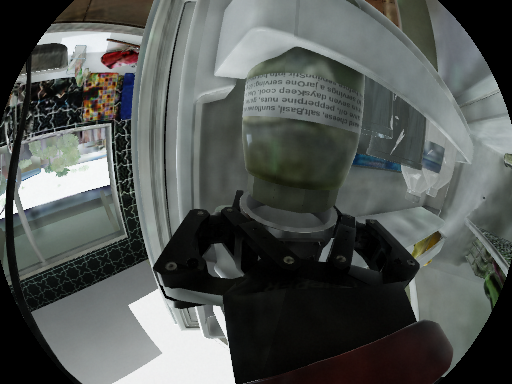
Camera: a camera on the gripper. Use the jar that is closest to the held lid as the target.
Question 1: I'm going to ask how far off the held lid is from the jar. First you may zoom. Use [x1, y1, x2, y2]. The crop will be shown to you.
[230, 110, 420, 300]
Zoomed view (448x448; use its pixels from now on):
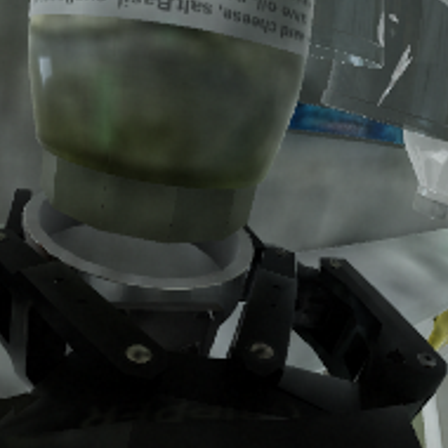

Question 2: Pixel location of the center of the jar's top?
(144, 196)

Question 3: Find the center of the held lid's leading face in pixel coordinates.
(141, 221)

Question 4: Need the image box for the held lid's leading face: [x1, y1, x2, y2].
[23, 179, 253, 288]

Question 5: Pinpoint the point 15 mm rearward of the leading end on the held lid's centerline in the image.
(133, 261)

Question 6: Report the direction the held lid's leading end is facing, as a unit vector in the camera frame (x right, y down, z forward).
[0.10, -0.92, -0.37]

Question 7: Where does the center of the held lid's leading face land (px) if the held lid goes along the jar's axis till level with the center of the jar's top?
(144, 203)

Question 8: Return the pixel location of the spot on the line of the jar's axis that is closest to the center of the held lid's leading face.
(141, 213)

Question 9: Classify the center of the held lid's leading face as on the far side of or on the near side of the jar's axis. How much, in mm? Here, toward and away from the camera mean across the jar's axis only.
Unclear from this view: somewhere between 12.0 mm to the near side and 2.0 mm to the near side. I'd look again from closer, or from another side.

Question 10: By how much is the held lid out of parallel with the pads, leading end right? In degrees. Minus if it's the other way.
1
